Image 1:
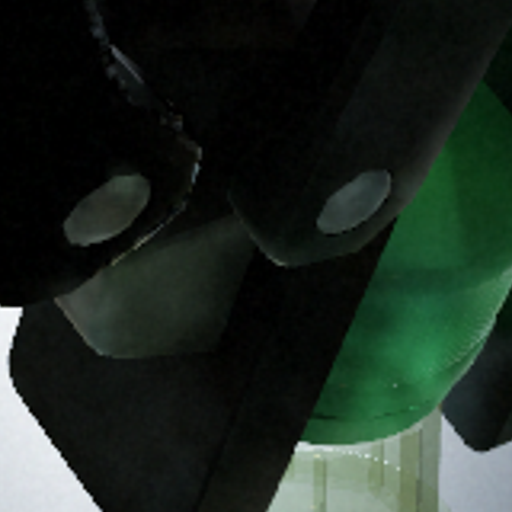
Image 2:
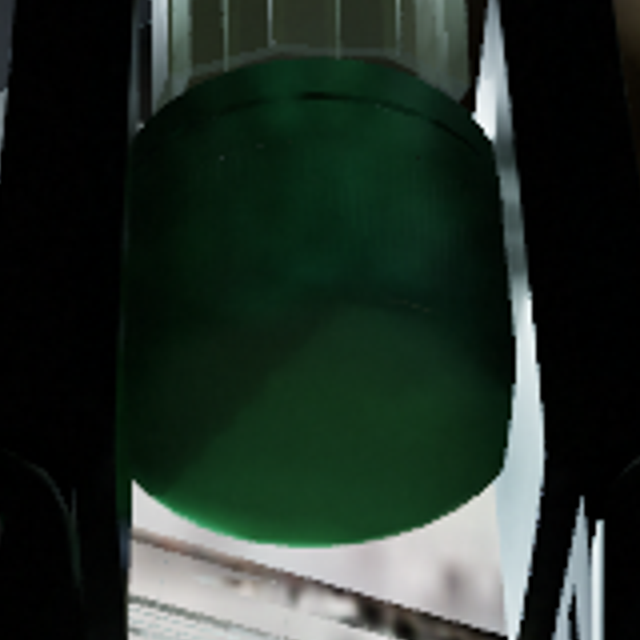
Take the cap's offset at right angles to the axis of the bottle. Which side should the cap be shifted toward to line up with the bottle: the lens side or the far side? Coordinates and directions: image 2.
the lens side

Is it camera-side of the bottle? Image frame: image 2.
No.

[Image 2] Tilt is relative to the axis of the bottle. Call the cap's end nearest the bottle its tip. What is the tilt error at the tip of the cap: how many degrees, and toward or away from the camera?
26° away from the camera

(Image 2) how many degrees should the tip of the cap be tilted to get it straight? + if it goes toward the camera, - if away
+26°

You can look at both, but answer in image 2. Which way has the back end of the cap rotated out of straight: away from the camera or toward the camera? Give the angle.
Toward the camera, 26°
